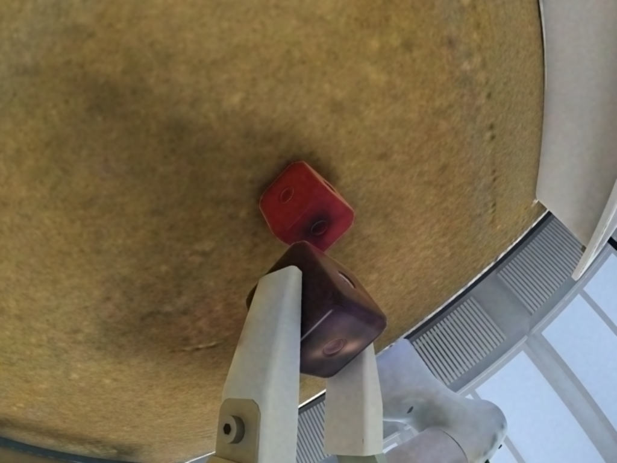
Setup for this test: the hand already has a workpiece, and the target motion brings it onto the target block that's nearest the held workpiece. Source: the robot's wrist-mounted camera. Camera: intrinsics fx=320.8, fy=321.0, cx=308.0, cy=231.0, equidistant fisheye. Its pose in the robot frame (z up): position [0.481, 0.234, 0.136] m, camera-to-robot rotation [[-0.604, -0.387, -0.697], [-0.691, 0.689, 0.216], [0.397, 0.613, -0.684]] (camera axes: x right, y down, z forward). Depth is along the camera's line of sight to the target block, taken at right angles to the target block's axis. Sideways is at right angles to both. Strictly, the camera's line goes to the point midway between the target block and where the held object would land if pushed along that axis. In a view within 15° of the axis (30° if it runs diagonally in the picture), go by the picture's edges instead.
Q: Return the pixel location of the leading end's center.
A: (298, 283)
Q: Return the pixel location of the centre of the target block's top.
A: (320, 228)
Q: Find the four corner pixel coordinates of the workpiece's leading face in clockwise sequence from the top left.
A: (297, 234), (350, 269), (299, 320), (241, 297)
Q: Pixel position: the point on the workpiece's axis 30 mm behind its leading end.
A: (327, 335)
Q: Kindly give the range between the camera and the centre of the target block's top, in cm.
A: 15.3 cm
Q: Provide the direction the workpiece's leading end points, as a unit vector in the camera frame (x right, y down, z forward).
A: [-0.37, -0.52, 0.77]
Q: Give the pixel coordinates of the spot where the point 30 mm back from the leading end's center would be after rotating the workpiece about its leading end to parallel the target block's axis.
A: (329, 340)
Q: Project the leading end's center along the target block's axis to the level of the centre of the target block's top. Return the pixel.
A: (279, 246)
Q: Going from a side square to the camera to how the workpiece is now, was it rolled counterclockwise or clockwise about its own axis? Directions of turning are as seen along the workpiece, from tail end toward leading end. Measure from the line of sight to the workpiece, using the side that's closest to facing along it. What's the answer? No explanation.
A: counterclockwise
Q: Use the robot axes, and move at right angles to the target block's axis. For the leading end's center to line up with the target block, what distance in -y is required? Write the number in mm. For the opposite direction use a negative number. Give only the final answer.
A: 18
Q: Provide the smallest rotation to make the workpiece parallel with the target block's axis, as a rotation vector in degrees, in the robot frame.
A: [-4, -7, 0]
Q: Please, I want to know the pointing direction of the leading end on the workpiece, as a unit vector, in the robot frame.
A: [-0.12, 0.07, -0.99]
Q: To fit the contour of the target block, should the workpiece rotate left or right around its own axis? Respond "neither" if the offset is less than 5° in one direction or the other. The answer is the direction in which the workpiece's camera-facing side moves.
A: neither
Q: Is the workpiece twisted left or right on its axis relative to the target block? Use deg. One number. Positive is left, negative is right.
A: 1
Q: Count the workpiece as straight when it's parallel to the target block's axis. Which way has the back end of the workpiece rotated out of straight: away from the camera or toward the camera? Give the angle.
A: Toward the camera, 8°
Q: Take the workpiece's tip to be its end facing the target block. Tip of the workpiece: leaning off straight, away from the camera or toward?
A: Away
